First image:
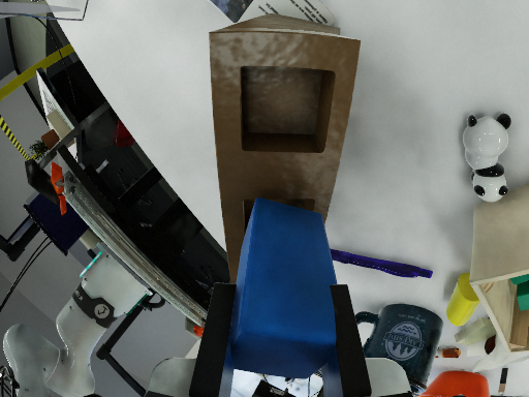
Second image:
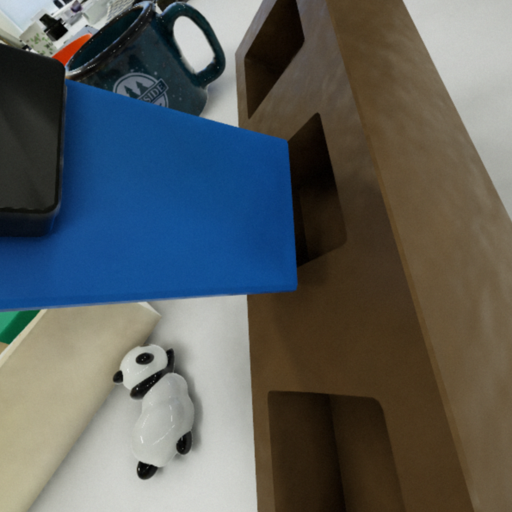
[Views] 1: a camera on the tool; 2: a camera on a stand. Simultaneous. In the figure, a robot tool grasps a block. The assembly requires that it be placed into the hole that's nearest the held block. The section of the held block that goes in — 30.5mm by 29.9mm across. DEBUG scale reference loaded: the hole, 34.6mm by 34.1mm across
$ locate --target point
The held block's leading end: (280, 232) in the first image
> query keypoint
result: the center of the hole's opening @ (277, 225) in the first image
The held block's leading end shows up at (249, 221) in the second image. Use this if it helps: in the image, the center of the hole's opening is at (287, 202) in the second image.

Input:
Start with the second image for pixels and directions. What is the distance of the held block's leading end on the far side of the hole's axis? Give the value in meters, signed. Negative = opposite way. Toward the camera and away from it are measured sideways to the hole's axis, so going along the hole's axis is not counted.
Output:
-0.0042
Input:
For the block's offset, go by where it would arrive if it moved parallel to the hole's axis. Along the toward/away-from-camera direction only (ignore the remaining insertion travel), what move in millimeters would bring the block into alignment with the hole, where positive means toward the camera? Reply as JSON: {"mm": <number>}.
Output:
{"mm": -4.2}
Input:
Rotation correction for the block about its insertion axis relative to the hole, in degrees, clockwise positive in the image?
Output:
-14
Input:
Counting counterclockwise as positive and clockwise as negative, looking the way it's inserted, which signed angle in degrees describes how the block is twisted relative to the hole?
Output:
-14°
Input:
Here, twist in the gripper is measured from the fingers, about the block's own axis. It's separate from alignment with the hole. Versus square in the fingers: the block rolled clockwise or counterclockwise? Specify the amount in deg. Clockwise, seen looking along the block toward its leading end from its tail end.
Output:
15° clockwise
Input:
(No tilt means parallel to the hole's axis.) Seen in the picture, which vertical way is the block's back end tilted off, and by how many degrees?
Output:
Down, 4°
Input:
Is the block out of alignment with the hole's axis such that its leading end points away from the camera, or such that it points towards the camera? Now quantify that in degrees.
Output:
9° away
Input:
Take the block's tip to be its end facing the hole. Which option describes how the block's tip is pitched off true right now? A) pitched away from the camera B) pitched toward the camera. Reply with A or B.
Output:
A
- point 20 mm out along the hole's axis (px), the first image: (281, 257)
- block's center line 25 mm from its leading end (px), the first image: (280, 273)
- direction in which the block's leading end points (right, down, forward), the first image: [0.04, -0.52, 0.85]
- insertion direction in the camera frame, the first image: [-0.06, -0.63, 0.77]
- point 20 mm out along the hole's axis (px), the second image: (214, 186)
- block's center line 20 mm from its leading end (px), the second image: (164, 213)
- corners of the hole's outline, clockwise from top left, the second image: (319, 106), (348, 242), (259, 286), (252, 178)
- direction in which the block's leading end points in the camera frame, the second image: [0.84, 0.10, 0.53]
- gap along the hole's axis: 0.0116 m
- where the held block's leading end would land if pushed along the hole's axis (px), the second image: (292, 228)
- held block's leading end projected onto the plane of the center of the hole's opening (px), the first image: (277, 214)
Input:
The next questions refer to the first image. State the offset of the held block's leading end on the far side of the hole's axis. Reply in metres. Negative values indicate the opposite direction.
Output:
-0.0075
